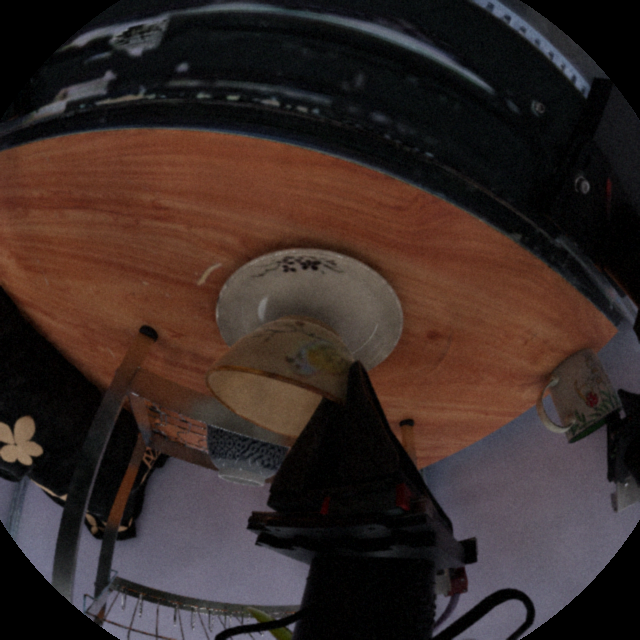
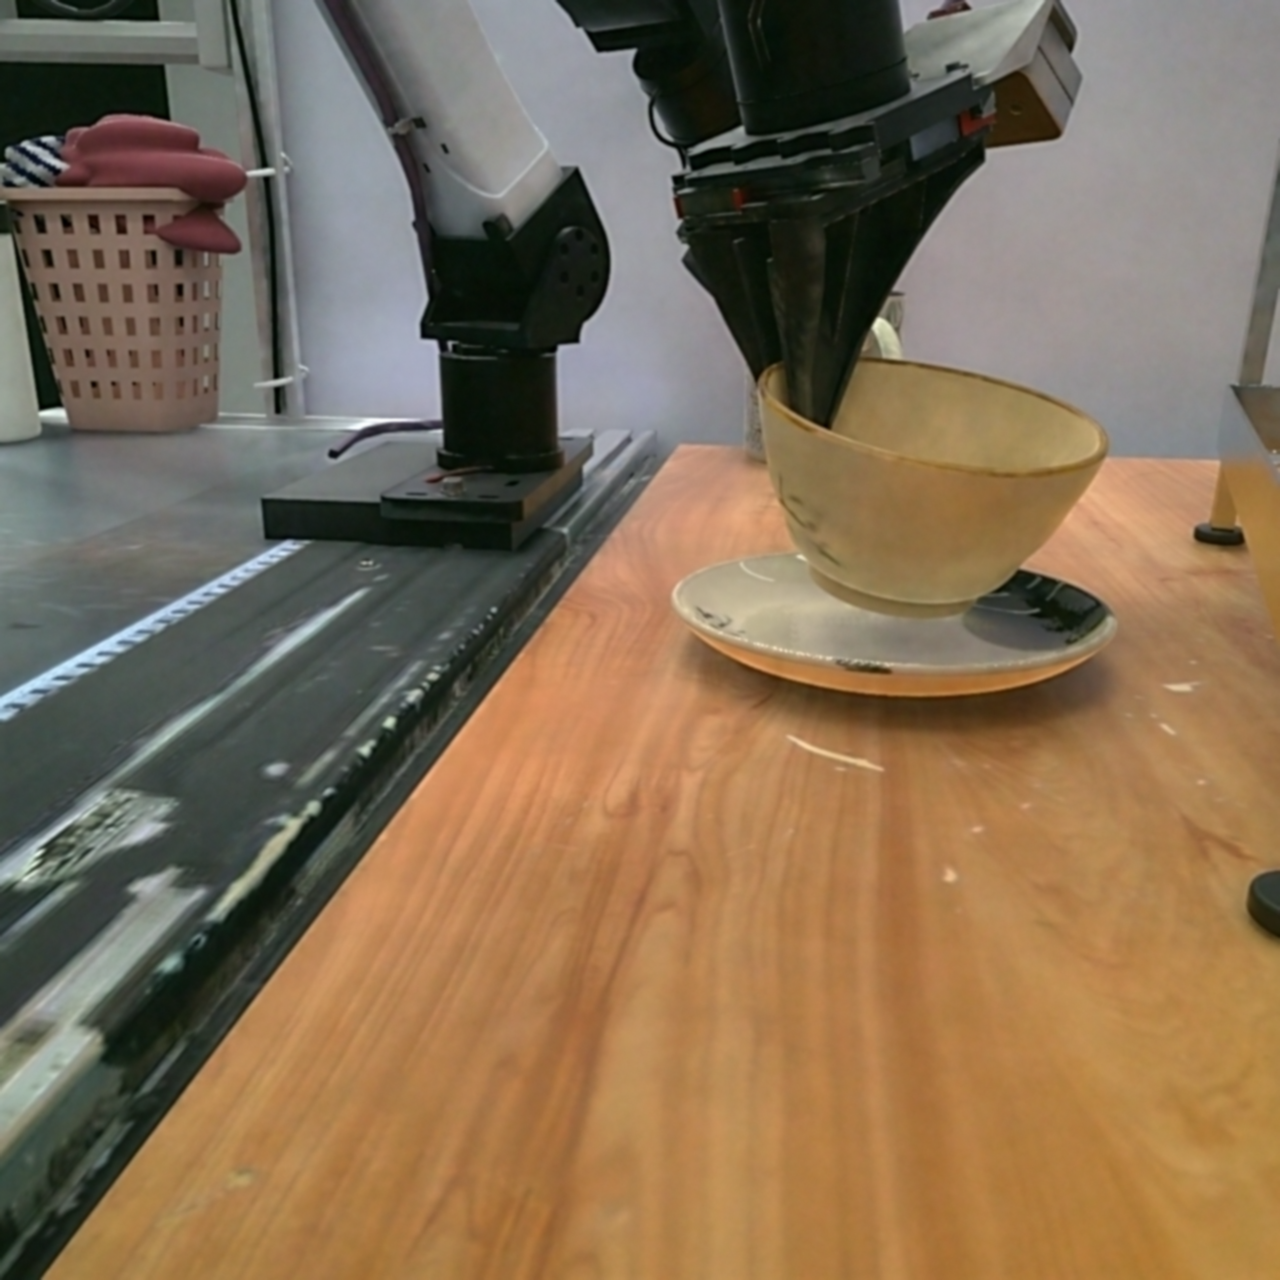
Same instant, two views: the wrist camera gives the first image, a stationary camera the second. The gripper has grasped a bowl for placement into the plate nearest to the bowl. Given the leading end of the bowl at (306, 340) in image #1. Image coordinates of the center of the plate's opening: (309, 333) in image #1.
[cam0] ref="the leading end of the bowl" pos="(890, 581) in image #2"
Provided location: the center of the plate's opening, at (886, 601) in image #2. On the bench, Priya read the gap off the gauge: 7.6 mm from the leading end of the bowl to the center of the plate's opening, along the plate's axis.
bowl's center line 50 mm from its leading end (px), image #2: (920, 444)
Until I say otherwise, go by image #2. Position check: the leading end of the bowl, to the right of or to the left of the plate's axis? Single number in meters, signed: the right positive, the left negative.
0.0008
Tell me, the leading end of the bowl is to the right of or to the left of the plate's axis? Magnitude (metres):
right, 0.0008 m
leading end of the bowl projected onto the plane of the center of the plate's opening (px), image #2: (889, 602)
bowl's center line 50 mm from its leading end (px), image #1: (288, 397)
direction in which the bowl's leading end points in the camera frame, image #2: [-0.10, 0.88, 0.47]
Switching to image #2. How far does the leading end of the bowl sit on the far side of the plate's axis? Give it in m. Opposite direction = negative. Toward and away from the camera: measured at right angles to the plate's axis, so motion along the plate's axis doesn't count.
-0.0015
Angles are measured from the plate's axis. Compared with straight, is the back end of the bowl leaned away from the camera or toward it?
Toward the camera
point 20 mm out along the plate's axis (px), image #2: (890, 545)
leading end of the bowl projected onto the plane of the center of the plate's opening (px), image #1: (307, 333)
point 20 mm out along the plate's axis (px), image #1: (307, 352)
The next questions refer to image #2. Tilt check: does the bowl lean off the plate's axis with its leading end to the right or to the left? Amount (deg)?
left, 7°
